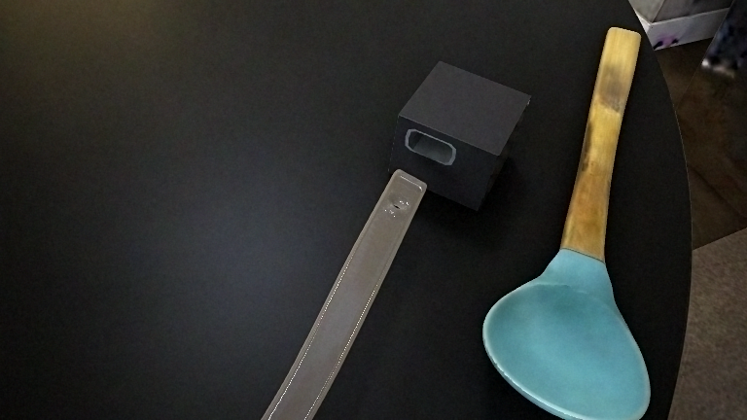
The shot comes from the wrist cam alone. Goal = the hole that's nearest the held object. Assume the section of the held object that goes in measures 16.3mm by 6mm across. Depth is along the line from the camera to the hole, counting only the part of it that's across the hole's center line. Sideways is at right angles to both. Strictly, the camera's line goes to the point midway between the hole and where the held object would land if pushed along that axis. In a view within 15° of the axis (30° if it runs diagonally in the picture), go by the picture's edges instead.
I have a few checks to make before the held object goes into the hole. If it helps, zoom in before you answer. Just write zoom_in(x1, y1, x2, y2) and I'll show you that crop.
zoom_in(320, 90, 510, 280)
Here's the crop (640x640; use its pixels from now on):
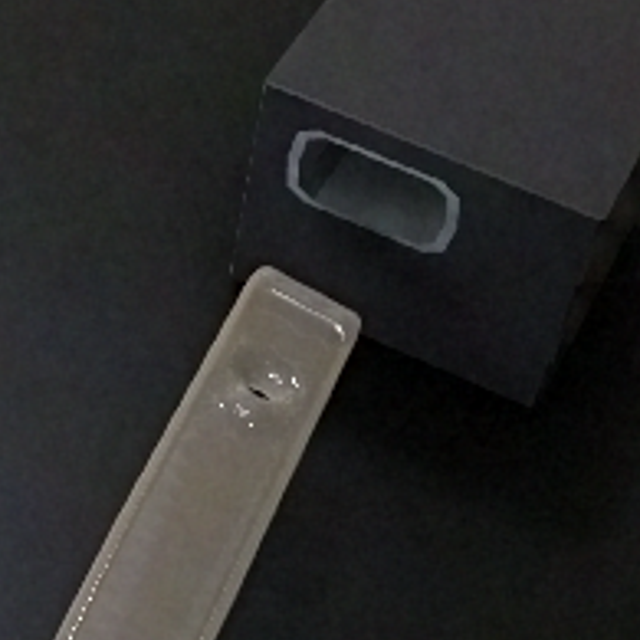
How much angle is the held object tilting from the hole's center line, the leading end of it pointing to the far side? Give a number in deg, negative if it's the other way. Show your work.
Leading end at (307, 298)
50 mm back along its center line: (172, 556)
If it were straight, that would be at (130, 564)
The difference has a component of 27.2 px to the near side
At about 4.98 px/mm, that's 27.2 / 4.98 = 5.5 mm
Its tail end leans asin(5.5 / 50) = 6° that way, so its leading end points to the far side
Final answer: 6
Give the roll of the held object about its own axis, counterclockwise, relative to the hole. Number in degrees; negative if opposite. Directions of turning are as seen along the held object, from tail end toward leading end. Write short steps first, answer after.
Across its leading end, its midline runs from (254, 269) to (360, 327)
Matched to the hole, that would run from (251, 278) to (364, 319)
So it's rolled about 12° clockwise
Final answer: -12
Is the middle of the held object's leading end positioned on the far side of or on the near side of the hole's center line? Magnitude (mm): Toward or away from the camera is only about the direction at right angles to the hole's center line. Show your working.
Leading end at (307, 298), hole at (371, 191)
Gap along the axis ≈ 17.2 mm
Pushed straight in, it lands at (359, 220)
Its miss has a component of 30.6 px to the far side
Scale that way ≈ 5.39 px/mm
Offset = 30.6 / 5.39 = 5.7 mm
Final answer: Far side, 5.7 mm
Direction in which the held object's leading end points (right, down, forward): [0.35, -0.62, 0.70]
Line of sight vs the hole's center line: 44 degrees
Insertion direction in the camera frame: [0.45, -0.64, 0.62]
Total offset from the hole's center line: 5.7 mm
